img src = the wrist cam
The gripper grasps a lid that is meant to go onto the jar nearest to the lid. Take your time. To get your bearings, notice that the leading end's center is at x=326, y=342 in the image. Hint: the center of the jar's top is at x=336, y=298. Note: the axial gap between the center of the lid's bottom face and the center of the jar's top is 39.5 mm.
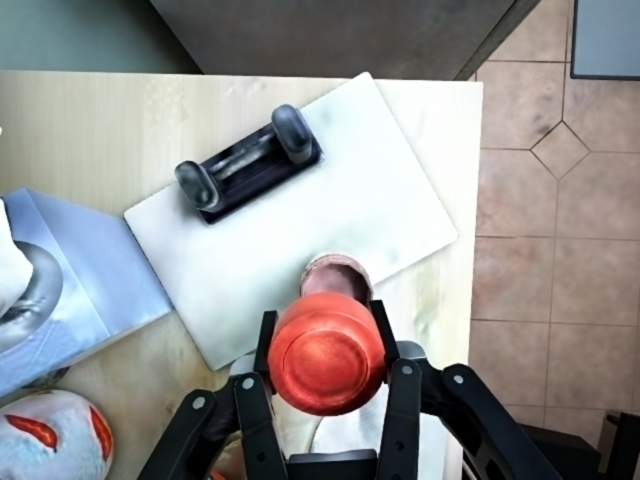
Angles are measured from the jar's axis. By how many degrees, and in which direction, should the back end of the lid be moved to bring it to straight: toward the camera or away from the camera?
10°, toward the camera
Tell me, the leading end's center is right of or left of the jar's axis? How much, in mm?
7.4 mm left
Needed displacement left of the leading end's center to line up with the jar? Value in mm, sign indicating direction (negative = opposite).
-7.4
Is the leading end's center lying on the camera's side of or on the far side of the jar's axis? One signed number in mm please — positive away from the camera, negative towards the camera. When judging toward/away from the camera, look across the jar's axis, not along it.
13.4
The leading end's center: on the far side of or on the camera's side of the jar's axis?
Far side
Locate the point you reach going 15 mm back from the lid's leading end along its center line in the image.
x=326, y=360
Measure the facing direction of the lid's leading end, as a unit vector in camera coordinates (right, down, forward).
[0.02, -0.19, 0.98]
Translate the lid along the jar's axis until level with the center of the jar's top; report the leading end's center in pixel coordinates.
x=326, y=318
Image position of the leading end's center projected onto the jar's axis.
x=339, y=315
